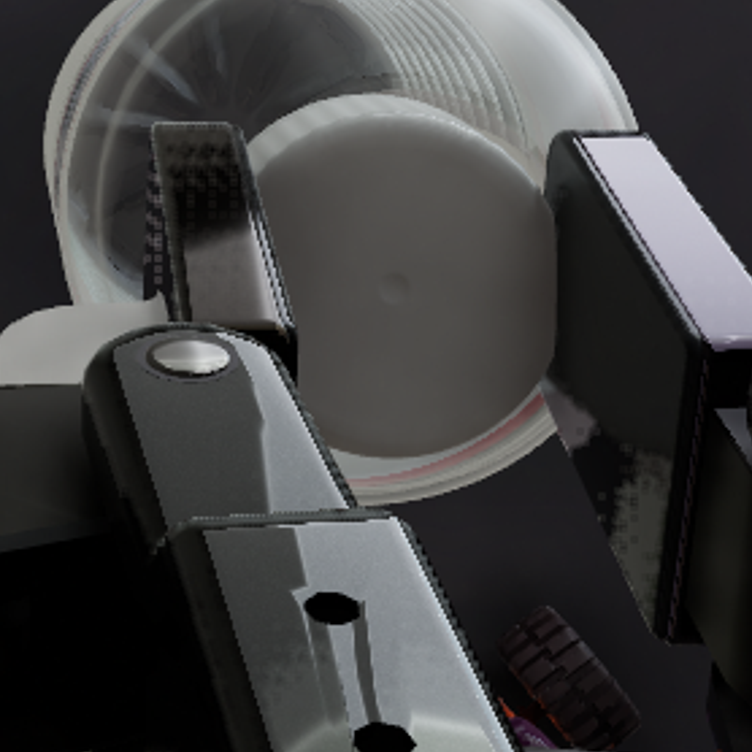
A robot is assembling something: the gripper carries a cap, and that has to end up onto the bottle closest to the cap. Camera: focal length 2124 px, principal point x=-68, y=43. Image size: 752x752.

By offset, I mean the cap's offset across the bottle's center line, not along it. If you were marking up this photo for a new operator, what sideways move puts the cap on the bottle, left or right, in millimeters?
Right, 8.0 mm
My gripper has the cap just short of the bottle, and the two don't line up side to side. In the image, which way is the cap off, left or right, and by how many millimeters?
Left, 8.0 mm
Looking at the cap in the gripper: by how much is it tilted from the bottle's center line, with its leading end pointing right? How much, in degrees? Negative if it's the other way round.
0
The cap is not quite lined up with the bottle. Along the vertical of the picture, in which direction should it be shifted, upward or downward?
Downward
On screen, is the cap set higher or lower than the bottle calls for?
higher
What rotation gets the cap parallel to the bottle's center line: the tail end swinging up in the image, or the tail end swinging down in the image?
Up
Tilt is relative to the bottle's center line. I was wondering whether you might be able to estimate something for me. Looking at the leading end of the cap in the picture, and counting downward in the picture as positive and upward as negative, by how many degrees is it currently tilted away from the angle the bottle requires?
-2°
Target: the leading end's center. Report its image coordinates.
x=367, y=261
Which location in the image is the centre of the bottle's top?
x=409, y=242
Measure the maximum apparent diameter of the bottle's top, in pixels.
309
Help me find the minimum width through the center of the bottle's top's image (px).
303
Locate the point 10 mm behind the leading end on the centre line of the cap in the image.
x=388, y=282
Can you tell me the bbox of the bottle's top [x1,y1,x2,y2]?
[256, 90, 563, 393]
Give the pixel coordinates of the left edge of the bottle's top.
x=254, y=241
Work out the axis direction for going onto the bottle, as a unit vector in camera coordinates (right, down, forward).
[0.04, -0.02, 1.00]
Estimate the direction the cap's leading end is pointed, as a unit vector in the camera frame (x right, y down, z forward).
[0.05, -0.06, 1.00]
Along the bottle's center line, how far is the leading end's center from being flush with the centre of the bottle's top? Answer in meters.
Unclear from nearly end-on: roughly 0.0090 to 0.0300 m. A look from the side would settle it.
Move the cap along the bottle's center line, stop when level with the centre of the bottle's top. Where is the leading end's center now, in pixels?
x=323, y=228
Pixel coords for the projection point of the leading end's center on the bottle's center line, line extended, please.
x=466, y=277
